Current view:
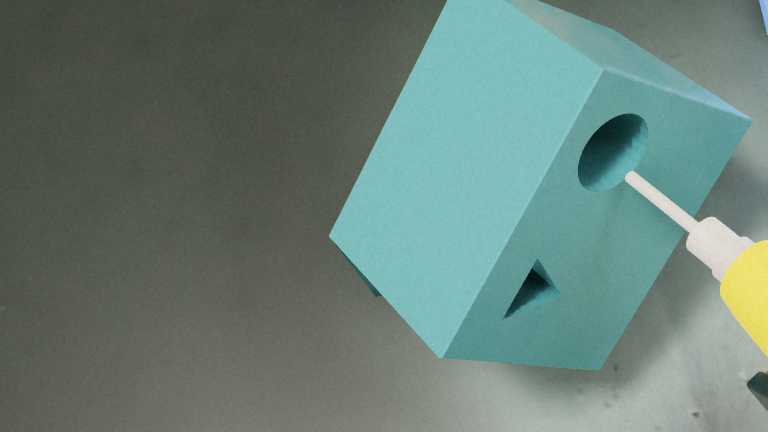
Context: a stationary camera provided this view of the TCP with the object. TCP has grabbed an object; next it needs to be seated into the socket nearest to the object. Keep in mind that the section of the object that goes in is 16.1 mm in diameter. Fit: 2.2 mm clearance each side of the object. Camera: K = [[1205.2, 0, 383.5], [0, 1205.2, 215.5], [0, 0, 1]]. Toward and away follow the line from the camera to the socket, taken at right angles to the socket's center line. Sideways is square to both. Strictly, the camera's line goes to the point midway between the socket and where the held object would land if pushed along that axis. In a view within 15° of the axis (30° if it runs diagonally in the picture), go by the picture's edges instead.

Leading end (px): [629, 176]
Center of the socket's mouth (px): [613, 153]
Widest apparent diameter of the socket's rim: 91 px
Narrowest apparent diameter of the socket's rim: 54 px
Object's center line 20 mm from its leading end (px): [689, 224]
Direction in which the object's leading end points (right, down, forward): [-0.53, -0.55, 0.64]
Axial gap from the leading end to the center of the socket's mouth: 2.1 mm
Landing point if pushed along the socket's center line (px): [624, 171]
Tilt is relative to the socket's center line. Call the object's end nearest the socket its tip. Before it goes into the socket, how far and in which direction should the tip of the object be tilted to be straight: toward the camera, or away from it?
3° away from the camera
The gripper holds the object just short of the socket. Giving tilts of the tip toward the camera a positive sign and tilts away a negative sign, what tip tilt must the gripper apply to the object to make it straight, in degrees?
-3°
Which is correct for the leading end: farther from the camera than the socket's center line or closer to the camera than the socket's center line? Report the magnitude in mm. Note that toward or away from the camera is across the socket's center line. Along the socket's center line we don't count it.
7.7 mm farther
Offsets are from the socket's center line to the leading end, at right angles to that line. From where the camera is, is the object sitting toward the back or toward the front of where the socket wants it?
back
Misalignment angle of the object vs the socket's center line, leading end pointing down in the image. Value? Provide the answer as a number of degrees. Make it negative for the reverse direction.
-1
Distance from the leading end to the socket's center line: 7.9 mm
